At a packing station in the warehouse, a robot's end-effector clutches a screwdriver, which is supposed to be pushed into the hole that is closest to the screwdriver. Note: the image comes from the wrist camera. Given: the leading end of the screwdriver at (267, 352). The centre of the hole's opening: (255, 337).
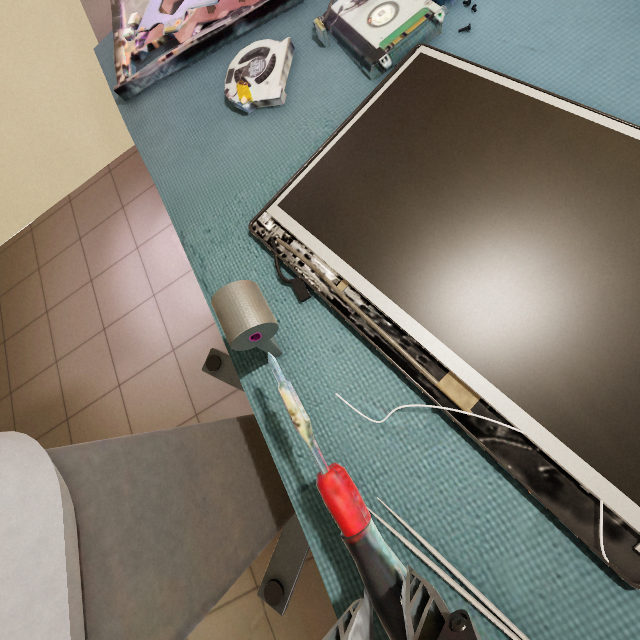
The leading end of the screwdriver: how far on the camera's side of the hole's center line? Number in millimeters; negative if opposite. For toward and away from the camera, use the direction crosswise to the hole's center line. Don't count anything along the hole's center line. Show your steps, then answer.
Leading end at (267, 352), hole at (255, 337)
Gap along the axis ≈ 10.7 mm
Pushed straight in, it lands at (260, 337)
Its miss has a component of 2.4 px away from the camera
Scale that way ≈ 0.63 px/mm
Offset = 2.4 / 0.63 = 3.8 mm
Final answer: -3.8

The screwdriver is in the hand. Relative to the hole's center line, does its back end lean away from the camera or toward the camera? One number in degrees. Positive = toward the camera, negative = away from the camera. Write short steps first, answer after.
If it were straight, the screwdriver would be seen about 71° from end-on
It's seen about 77° from end-on
Its back end leans 77 - 71 = 6° away from the camera, so its leading end points toward the camera
Final answer: -6

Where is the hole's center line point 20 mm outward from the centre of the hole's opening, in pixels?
(269, 366)
